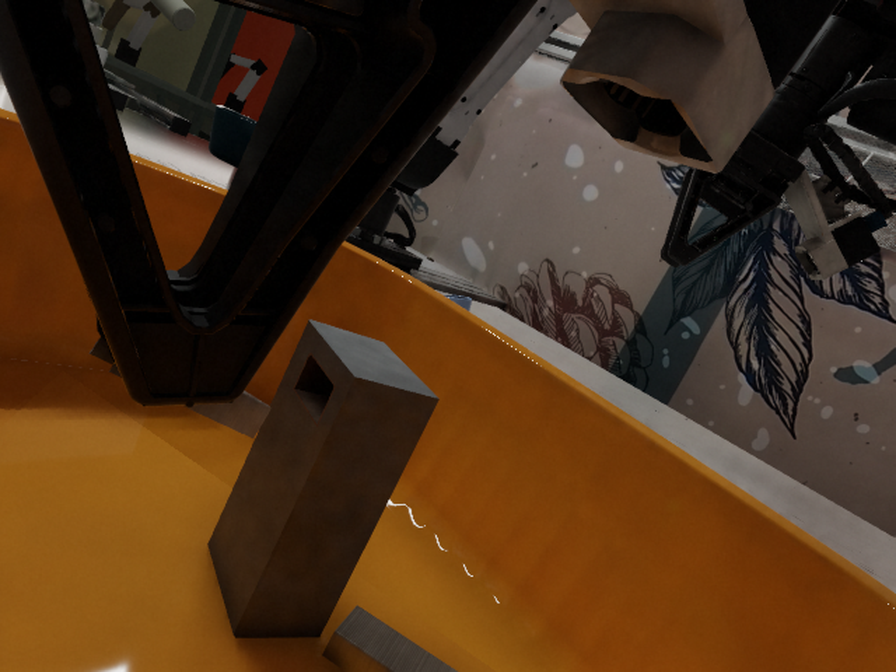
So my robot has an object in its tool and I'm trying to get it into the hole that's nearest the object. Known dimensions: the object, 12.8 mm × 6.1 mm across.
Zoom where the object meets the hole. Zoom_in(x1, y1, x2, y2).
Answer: zoom_in(160, 270, 440, 550)
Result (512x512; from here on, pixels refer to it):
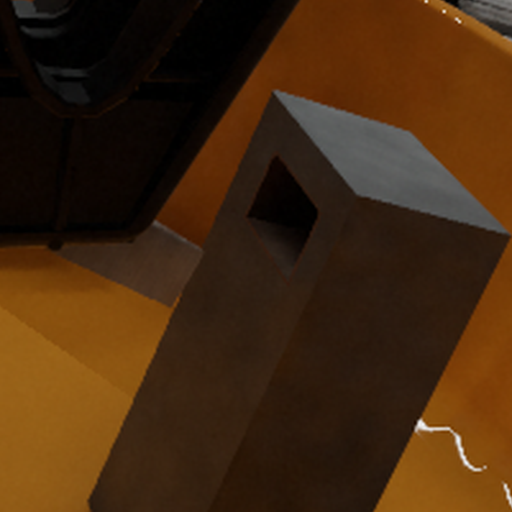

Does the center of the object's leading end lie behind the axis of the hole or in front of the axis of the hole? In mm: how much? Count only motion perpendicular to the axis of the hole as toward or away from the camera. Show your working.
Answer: Leading end at (160, 260), hole at (281, 214)
Gap along the axis ≈ 13.9 mm
Pushed straight in, it lands at (286, 286)
Its miss has a component of 22.6 px toward the viewer
Scale that way ≈ 4.25 px/mm
Offset = 22.6 / 4.25 = 5.3 mm
Final answer: In front, 5.3 mm

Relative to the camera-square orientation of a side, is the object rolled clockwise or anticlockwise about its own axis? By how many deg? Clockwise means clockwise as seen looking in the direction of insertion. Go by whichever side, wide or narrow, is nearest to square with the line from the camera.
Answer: Clockwise, 4°

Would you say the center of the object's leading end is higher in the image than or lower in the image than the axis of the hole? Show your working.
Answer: Leading end at (160, 260), hole at (281, 214)
Gap along the axis ≈ 13.9 mm
Pushed straight in, it lands at (286, 286)
Its miss has a component of 68.9 px toward the bottom of the picture
Scale that way ≈ 9.46 px/mm
Offset = 68.9 / 9.46 = 7.3 mm
Final answer: Lower

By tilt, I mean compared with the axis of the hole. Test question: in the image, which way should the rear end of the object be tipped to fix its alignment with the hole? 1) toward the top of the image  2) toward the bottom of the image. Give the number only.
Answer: 2

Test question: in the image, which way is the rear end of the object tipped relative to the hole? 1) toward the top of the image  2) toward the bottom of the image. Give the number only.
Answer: 1

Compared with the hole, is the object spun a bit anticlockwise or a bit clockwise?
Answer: anticlockwise

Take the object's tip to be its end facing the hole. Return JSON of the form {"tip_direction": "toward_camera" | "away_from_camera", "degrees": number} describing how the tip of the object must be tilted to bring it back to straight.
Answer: {"tip_direction": "toward_camera", "degrees": 8}
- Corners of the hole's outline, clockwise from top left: (275, 152), (319, 212), (287, 282), (246, 216)
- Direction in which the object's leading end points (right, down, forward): [0.61, 0.47, 0.64]
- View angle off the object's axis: 61°
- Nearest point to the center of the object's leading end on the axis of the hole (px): (160, 185)
